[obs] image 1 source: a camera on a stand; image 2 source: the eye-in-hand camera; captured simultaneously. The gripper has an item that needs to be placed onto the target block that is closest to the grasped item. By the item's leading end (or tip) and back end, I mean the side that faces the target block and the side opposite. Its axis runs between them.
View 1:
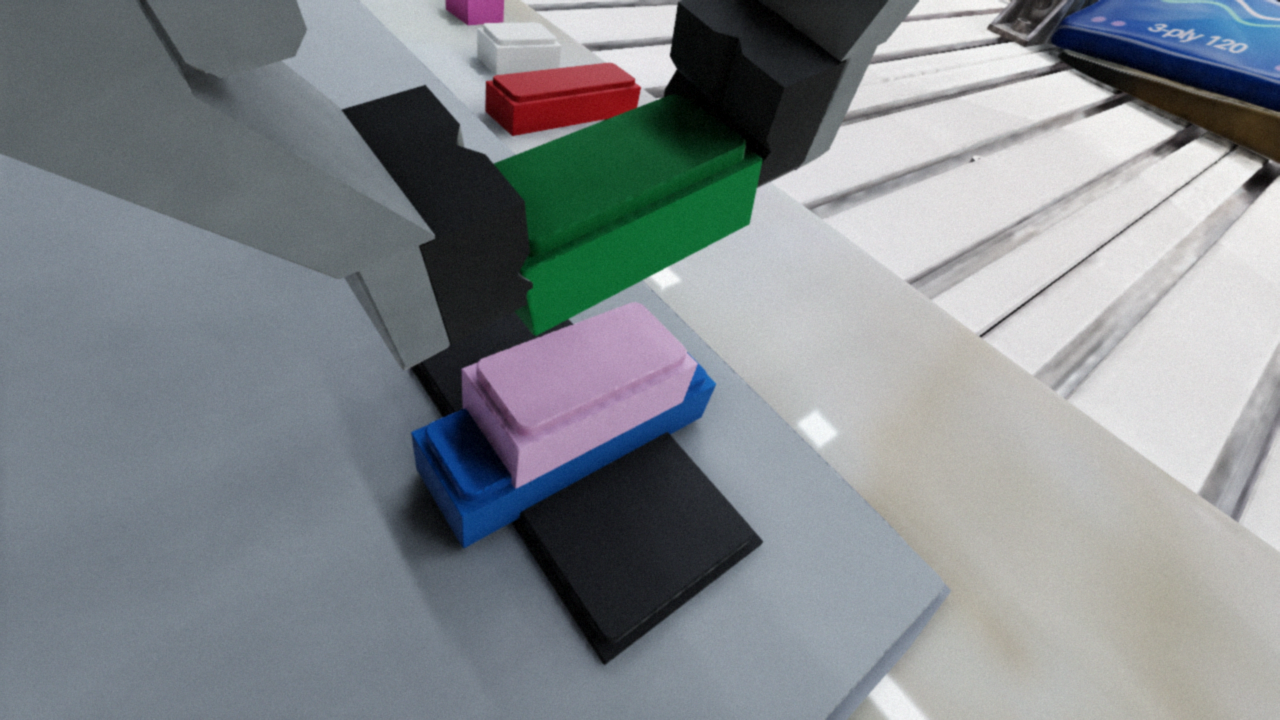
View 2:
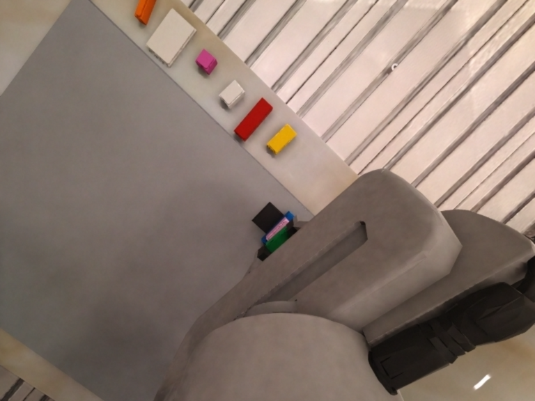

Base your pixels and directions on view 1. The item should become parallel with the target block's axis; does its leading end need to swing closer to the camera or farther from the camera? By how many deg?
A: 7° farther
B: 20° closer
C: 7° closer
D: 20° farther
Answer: C
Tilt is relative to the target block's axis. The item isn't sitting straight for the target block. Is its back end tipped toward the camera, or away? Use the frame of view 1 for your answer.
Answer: Toward
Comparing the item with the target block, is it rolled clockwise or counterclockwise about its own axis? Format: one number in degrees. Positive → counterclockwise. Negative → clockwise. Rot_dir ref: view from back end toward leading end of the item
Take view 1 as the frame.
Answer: -1
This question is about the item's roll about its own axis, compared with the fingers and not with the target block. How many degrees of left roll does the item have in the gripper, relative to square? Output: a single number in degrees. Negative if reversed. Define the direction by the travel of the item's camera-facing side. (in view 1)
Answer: 1
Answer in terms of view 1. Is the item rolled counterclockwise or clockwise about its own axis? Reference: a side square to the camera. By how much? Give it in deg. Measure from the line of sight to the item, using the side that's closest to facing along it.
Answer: Counterclockwise, 33°
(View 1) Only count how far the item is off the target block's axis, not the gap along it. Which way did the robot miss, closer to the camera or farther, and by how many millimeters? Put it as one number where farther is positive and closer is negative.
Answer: +2 mm
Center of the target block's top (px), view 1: x=588, y=356
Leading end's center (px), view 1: x=613, y=238
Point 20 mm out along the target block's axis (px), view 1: x=610, y=246
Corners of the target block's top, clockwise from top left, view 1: x=471, y=360, x=638, y=298, x=693, y=353, x=523, y=432
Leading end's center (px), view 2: x=282, y=238
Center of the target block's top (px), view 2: x=281, y=234
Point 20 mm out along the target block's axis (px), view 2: x=282, y=240
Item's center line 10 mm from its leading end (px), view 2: x=281, y=242
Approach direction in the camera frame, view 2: [-0.02, -0.14, 0.99]
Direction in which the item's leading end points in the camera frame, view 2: [0.15, -0.27, 0.95]
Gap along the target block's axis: 0.020 m
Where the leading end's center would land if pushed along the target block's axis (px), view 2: x=281, y=232
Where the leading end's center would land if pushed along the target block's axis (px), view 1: x=591, y=345
